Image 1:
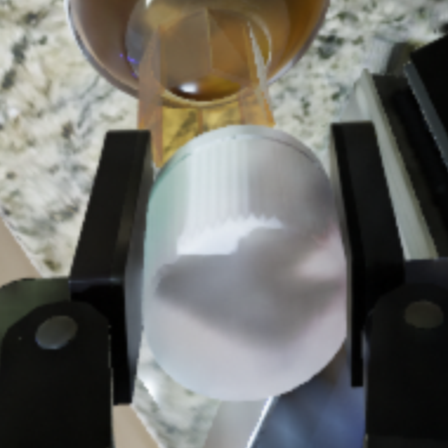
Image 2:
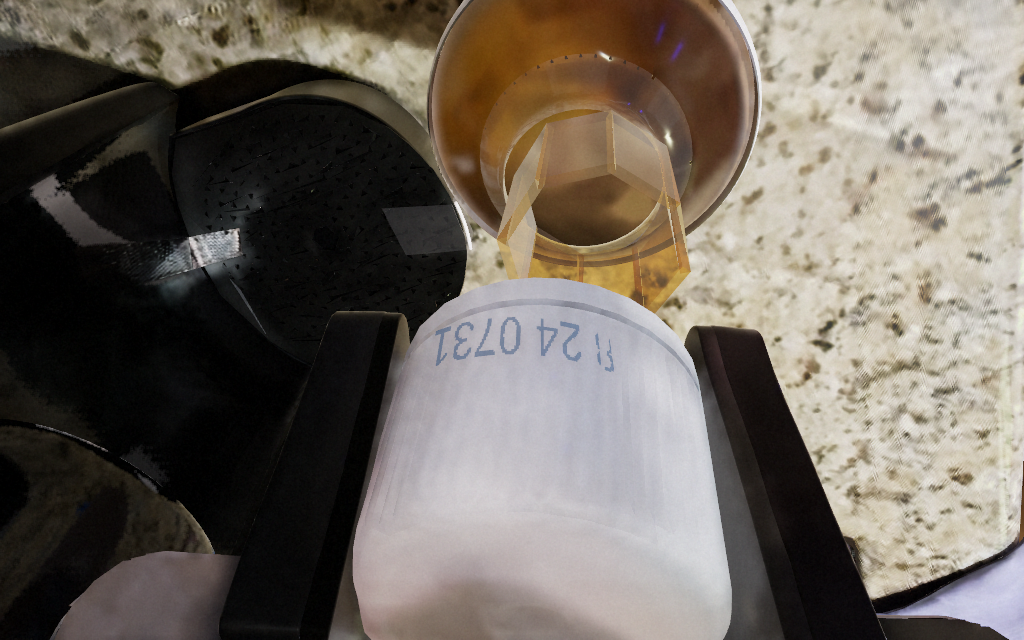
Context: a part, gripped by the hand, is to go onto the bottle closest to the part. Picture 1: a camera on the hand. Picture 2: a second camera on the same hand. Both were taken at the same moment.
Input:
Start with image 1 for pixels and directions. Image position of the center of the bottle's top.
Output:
(207,126)
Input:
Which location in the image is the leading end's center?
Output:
(240,208)
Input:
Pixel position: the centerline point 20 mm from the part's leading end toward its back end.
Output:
(250,292)
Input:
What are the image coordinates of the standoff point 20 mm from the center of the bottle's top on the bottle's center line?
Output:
(214,199)
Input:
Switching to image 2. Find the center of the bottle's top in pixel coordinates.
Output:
(593,255)
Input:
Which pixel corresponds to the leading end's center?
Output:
(547,396)
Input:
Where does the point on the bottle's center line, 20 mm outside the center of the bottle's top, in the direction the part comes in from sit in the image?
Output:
(590,341)
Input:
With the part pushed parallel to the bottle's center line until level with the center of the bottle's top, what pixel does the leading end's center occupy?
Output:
(561,273)
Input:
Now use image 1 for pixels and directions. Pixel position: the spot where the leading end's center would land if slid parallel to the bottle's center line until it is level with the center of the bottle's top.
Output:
(228,110)
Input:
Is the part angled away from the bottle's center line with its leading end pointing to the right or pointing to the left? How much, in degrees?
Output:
right, 1 degree
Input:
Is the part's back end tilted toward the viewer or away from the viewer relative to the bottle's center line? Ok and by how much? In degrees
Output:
toward, 7 degrees
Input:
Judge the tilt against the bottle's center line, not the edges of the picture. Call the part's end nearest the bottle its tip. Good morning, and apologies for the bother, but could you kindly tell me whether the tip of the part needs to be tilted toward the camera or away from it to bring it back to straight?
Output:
Toward
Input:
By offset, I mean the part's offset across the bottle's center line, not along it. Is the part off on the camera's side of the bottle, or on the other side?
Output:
the camera's side
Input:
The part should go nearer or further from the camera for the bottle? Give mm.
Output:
Further, 3 mm.
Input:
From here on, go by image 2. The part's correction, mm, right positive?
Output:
4 mm
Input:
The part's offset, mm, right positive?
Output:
-4 mm
